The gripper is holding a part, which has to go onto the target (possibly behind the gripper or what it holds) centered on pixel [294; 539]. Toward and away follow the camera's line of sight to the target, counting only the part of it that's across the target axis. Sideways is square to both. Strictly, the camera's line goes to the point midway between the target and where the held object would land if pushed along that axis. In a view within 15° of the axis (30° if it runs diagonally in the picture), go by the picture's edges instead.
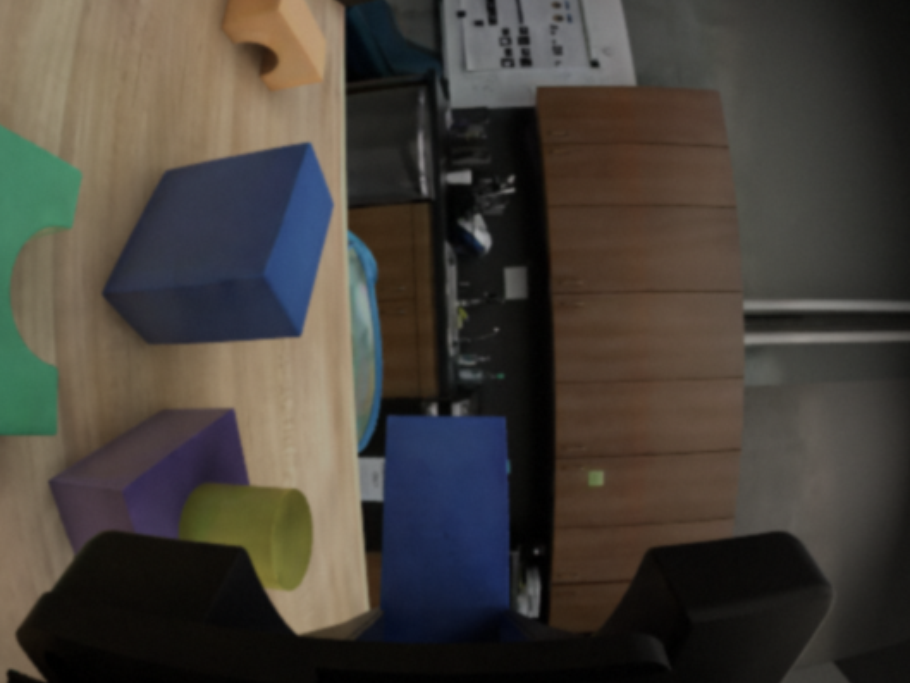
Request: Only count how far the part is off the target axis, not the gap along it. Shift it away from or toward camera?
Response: Toward
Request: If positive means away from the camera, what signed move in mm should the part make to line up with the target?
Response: -5 mm
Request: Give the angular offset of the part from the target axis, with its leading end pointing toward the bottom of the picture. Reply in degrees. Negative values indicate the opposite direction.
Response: 1
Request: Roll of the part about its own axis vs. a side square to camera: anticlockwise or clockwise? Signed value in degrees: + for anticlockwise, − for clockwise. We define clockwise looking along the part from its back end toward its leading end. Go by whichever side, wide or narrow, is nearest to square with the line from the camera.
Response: -3
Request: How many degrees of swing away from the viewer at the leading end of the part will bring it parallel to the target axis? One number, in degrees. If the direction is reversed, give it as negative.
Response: 8
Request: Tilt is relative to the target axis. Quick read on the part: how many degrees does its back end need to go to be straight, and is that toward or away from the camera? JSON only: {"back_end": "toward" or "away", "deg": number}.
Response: {"back_end": "toward", "deg": 8}
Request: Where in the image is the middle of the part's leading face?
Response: (392, 545)
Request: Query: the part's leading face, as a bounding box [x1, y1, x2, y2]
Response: [377, 412, 402, 669]
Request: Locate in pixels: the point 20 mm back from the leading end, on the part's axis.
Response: (449, 546)
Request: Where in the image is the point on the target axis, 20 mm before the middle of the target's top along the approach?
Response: (346, 543)
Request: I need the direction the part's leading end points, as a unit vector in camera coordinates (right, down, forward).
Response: [-1.00, 0.00, 0.05]
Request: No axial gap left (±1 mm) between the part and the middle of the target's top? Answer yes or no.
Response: no
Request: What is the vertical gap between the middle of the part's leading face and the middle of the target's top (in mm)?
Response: 36
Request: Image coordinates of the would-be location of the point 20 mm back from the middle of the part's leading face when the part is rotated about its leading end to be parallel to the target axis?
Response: (448, 547)
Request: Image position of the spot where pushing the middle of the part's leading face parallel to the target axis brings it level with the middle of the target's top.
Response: (299, 539)
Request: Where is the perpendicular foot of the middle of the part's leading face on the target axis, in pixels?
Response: (389, 546)
